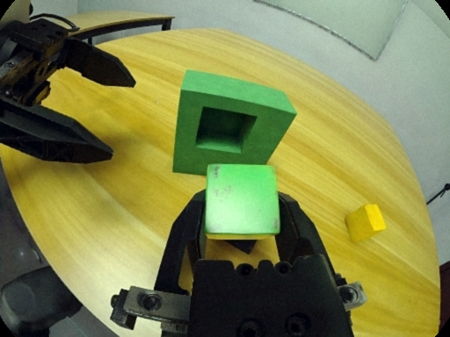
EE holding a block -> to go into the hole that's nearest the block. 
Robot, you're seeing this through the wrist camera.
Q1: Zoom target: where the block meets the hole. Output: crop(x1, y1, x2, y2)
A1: crop(110, 0, 350, 240)
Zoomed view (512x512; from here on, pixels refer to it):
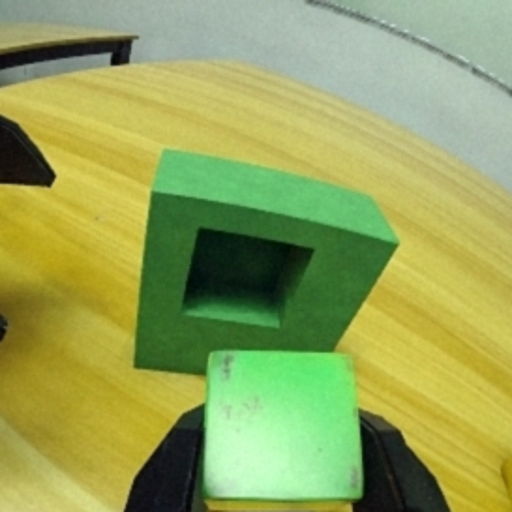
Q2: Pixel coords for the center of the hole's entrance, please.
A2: (244, 282)
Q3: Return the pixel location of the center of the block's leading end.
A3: (275, 379)
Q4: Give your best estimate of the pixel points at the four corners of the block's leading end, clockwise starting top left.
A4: (208, 348), (354, 352), (324, 401), (214, 398)
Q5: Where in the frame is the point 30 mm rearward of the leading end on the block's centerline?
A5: (276, 475)
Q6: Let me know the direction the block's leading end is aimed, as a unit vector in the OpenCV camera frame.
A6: [0.02, -0.90, 0.43]
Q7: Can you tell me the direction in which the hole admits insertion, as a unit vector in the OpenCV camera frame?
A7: [-0.06, -0.78, 0.62]
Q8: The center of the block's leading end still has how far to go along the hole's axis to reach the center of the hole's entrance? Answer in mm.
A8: 48 mm
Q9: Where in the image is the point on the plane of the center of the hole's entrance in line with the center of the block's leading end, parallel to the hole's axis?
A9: (261, 279)
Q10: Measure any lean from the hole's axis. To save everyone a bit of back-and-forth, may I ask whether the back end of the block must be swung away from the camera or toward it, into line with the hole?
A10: Toward
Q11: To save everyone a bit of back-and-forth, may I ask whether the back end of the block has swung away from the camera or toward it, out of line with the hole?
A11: Away
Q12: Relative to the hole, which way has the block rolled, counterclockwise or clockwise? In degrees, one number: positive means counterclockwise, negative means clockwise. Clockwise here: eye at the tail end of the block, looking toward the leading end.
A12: 14
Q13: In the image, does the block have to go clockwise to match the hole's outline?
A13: Yes.
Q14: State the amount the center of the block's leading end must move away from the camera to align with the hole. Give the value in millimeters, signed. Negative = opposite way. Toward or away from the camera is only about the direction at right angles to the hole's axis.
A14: 1
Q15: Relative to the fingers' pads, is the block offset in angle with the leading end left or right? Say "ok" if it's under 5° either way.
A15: ok
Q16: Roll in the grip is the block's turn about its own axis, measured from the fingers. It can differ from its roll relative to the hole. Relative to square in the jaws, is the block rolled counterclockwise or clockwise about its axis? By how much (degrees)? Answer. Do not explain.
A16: Clockwise, 1°
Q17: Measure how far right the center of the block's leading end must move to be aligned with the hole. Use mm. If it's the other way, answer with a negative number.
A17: -7
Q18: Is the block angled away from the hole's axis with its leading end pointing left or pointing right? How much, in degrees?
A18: Right, 6°
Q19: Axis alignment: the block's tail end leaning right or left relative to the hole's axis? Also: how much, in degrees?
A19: Left, 6°
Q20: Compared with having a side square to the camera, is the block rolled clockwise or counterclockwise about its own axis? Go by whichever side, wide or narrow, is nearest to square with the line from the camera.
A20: Clockwise
